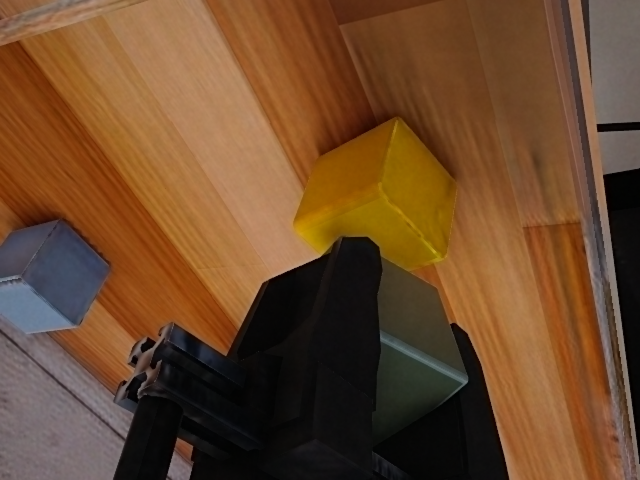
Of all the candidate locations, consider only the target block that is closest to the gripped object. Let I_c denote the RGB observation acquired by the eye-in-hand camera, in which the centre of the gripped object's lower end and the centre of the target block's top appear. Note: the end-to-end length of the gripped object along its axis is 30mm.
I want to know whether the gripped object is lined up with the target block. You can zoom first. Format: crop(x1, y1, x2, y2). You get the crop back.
crop(220, 120, 530, 430)
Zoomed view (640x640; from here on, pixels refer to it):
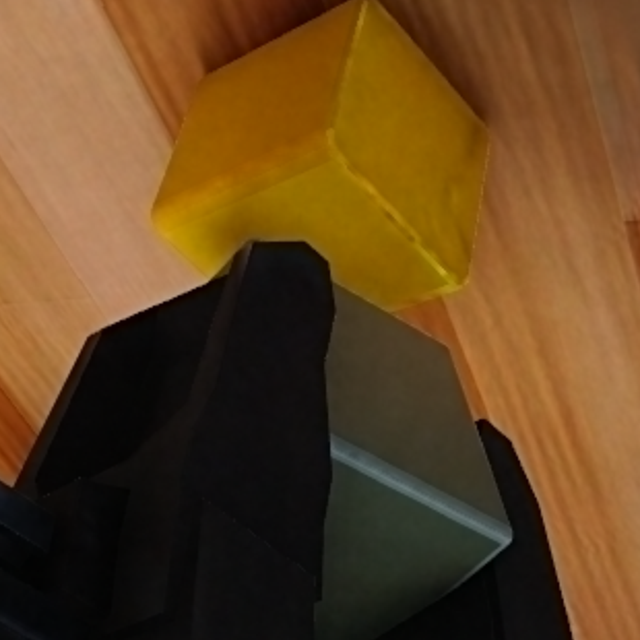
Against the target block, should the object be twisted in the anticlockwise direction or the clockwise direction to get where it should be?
clockwise
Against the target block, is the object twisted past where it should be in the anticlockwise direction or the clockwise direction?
anticlockwise
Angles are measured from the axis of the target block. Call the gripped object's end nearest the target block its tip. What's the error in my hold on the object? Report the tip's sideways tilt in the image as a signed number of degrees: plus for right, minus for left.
-16°
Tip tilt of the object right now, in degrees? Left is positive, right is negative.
+16°
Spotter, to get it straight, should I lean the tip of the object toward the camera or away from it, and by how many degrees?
Toward the camera, 16°
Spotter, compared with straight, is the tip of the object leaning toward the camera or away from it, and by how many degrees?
Away from the camera, 16°
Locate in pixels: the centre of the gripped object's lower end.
(273, 372)
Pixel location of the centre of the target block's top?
(304, 259)
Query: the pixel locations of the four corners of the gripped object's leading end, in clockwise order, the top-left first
(249, 225), (453, 343), (293, 498), (95, 401)
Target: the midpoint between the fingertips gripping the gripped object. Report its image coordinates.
(317, 386)
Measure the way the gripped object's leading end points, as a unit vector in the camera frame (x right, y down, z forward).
[-0.07, -0.57, 0.82]
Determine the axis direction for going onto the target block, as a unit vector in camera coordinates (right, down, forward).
[0.24, -0.73, 0.64]
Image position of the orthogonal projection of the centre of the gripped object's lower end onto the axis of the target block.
(273, 374)
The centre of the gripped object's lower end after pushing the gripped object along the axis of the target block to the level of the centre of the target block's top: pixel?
(303, 256)
